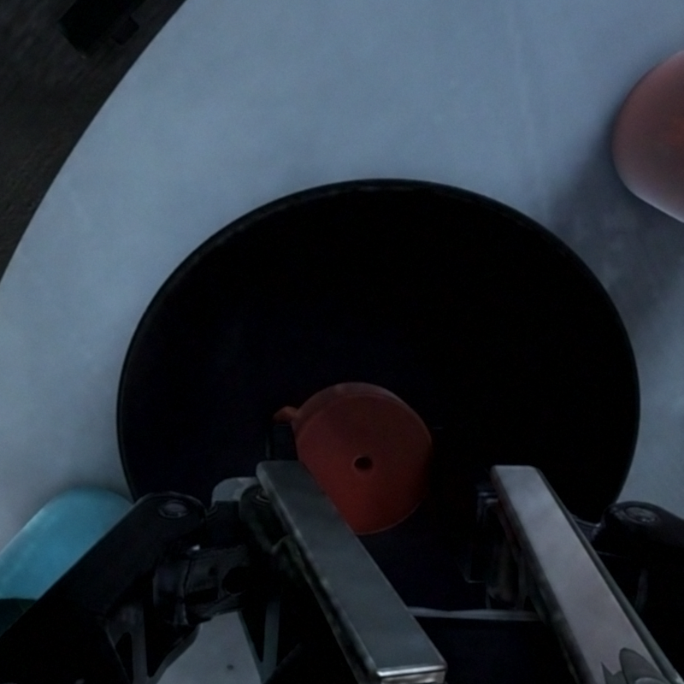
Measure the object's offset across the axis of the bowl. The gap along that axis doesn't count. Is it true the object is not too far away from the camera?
Yes
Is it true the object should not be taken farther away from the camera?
No
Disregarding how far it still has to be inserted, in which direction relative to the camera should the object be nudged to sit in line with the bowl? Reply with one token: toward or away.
away
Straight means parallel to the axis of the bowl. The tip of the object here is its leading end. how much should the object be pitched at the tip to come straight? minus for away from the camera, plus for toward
+9.4°
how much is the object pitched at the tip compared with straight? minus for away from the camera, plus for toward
-9.4°
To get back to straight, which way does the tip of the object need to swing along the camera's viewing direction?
Toward the camera
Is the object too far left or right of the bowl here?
left
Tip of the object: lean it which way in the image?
Right
